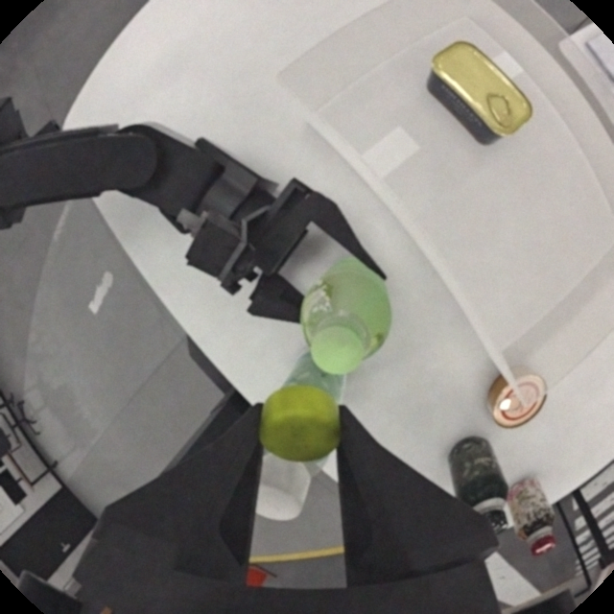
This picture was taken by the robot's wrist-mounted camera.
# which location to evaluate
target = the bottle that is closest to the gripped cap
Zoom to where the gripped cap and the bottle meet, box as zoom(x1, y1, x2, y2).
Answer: zoom(230, 310, 400, 480)
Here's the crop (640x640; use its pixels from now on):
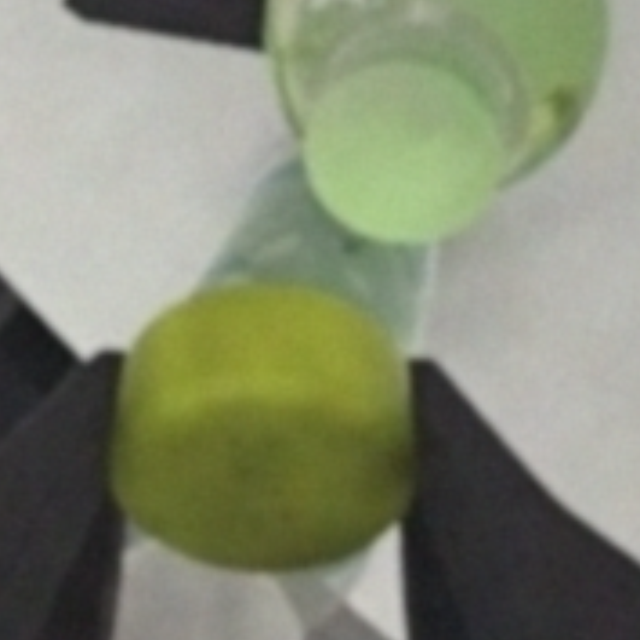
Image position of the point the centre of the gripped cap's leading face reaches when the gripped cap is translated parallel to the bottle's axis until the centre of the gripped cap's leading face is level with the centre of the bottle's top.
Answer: (327, 233)
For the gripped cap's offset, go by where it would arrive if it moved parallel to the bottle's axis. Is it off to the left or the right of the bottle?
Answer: left
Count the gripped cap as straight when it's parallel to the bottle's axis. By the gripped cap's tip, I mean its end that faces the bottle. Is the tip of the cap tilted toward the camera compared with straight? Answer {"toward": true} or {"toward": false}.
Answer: {"toward": true}
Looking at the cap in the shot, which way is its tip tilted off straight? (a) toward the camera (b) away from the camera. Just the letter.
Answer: a
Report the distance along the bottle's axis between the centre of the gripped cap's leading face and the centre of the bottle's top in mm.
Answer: 35.8 mm
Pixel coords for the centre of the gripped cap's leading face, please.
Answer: (265, 394)
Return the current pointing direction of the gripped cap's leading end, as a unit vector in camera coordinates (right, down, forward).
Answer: [0.02, -0.38, 0.92]
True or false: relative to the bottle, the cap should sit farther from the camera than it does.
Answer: False
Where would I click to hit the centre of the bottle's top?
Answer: (402, 156)
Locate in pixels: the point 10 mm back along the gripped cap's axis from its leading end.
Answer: (262, 464)
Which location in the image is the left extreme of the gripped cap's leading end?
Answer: (123, 366)
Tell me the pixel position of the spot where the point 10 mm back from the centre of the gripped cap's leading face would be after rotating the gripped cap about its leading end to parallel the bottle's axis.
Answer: (242, 455)
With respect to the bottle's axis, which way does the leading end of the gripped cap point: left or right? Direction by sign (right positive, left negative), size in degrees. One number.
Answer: -12
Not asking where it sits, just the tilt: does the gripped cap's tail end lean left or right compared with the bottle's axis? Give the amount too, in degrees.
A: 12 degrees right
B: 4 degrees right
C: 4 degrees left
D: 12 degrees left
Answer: A
